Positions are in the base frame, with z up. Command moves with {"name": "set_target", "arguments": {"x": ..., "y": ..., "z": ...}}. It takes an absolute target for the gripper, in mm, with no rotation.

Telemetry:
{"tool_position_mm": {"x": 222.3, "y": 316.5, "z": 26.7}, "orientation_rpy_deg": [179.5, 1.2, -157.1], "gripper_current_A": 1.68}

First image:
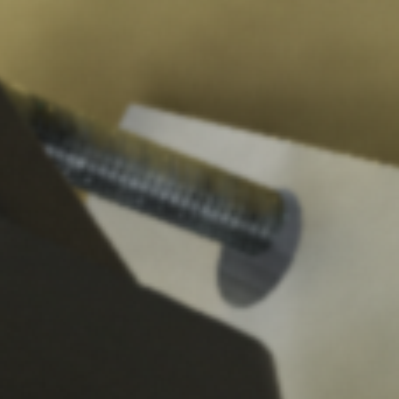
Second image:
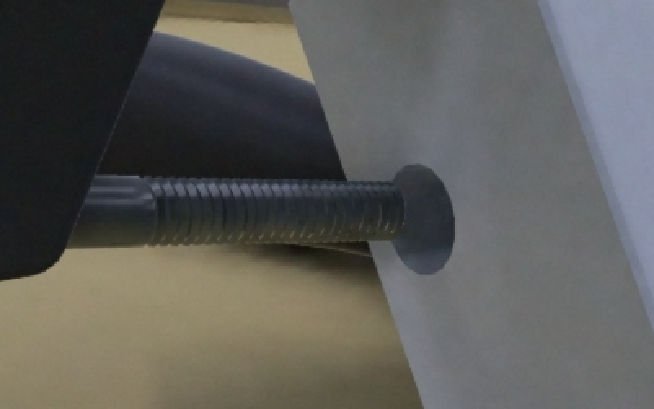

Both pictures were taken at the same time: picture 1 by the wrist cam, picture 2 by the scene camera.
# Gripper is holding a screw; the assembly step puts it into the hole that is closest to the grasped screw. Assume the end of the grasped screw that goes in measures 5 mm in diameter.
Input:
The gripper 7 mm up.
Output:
{"name": "set_target", "arguments": {"x": 222.3, "y": 316.5, "z": 33.7}}
